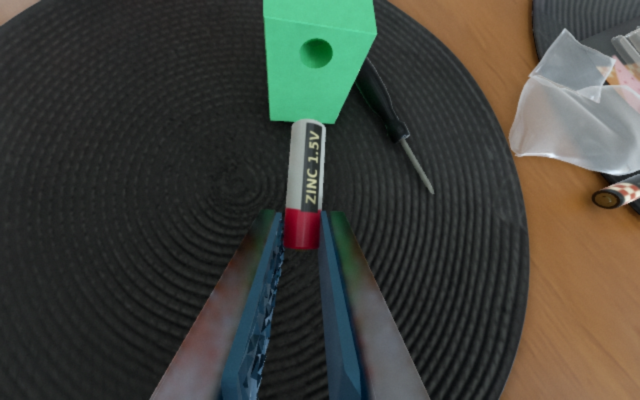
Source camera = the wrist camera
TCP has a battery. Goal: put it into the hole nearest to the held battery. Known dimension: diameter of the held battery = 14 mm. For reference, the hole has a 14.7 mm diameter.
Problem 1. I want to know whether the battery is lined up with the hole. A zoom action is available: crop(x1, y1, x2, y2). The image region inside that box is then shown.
crop(170, 0, 480, 310)
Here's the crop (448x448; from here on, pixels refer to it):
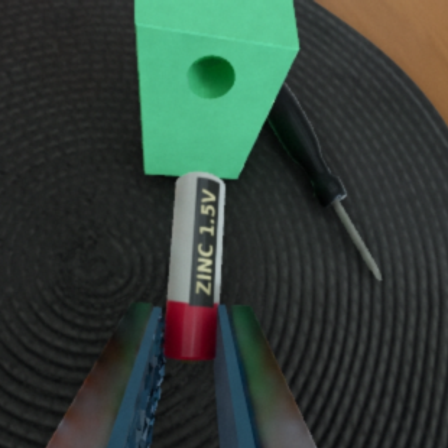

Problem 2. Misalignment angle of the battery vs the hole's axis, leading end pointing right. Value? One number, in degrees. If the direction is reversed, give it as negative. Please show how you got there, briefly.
Leading end at x=200, y=182
50 mm back along its center line: x=189, y=360
If it were straight, that would be at x=211, y=360
The difference has a component of 22.2 px left
At about 3.86 px/mm, that's 22.2 / 3.86 = 5.8 mm
Its back end leans asin(5.8 / 50) = 7° that way, so its leading end points right
=> 7

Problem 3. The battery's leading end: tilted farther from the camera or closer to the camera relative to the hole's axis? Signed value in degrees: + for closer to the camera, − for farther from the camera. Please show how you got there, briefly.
If it were straight, the battery would be seen about 59° from end-on
It's seen about 61° from end-on
Its back end leans 61 - 59 = 2° farther from the camera, so its leading end points closer to the camera
=> 2

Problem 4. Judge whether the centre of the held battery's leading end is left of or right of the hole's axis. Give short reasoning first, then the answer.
Leading end at x=200, y=182, hole at x=210, y=78
Gap along the axis ≈ 33.1 mm
Pushed straight in, it lands at x=195, y=84
Its miss has a component of 16.3 px left
Scale that way ≈ 3.26 px/mm
Offset = 16.3 / 3.26 = 5.0 mm
=> left

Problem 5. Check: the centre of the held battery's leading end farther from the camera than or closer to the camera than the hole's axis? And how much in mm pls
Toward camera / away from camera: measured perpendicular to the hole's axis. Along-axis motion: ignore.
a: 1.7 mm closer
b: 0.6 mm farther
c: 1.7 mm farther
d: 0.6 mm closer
c
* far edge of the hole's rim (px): x=211, y=99
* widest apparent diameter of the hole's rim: 49 px
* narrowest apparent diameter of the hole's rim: 43 px
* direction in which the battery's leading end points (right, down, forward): [0.05, -0.99, 0.16]
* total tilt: 7°
